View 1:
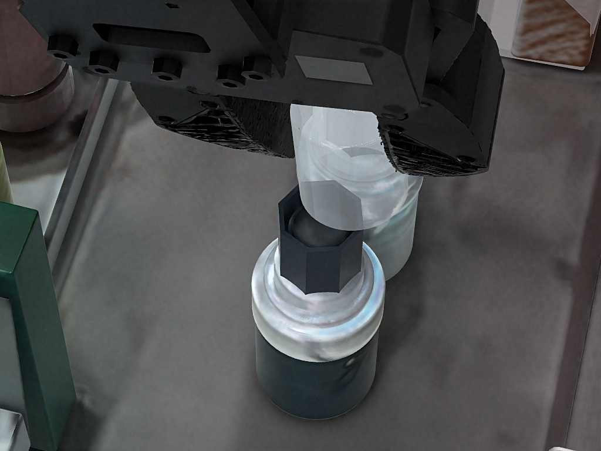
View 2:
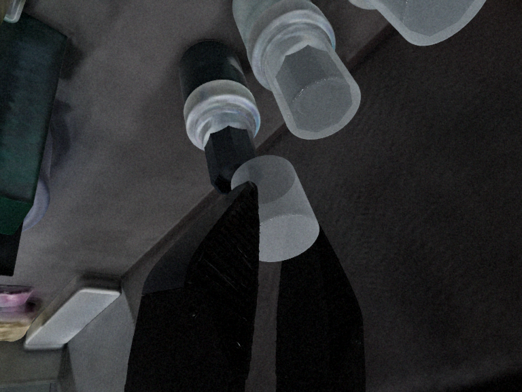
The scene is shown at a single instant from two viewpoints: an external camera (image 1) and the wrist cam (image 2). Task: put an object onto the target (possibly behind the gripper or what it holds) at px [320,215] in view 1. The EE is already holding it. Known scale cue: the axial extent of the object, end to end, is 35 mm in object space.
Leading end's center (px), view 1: [353, 188]
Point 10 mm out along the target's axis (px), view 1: [321, 196]
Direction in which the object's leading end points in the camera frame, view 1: [0.08, 0.62, 0.78]
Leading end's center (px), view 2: [263, 181]
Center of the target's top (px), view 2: [237, 179]
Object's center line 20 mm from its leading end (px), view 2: [273, 212]
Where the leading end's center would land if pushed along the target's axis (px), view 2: [261, 174]
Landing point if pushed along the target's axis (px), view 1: [353, 196]
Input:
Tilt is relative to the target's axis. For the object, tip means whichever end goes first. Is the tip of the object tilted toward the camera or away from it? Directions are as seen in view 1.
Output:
toward
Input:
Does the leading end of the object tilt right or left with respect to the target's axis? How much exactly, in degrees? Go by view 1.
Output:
5° right
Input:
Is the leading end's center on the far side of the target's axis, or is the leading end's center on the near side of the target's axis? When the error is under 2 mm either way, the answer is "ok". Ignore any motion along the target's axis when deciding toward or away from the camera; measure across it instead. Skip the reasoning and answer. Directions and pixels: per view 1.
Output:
Far side
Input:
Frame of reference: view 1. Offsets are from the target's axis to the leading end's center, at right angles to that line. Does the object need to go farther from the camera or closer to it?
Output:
Closer to the camera, by 7.0 mm.
